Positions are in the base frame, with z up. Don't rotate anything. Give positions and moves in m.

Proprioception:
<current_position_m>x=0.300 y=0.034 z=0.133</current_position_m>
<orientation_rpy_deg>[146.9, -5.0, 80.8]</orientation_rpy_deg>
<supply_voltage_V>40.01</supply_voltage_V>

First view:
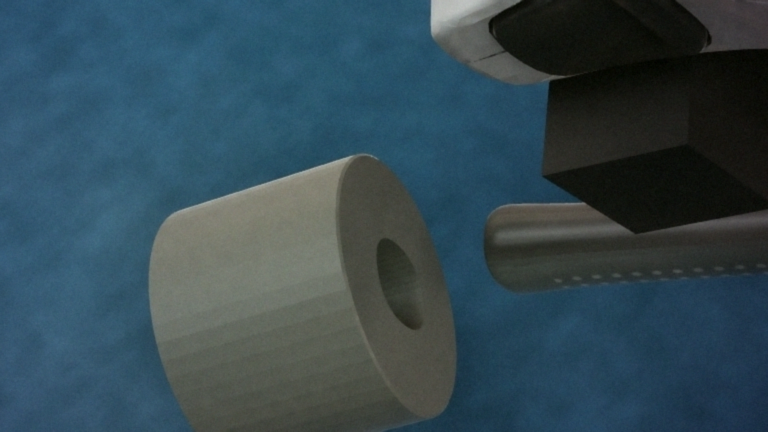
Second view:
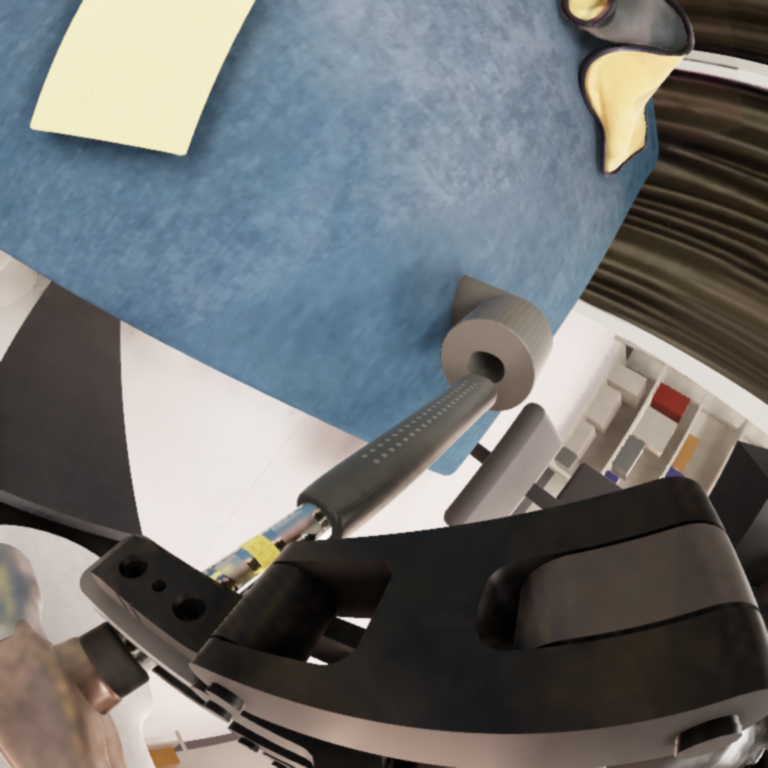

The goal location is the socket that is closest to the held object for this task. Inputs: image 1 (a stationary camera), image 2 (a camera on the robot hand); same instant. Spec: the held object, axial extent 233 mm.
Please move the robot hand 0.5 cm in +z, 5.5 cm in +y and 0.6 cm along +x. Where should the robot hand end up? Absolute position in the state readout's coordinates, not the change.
x=0.306 y=0.089 z=0.138
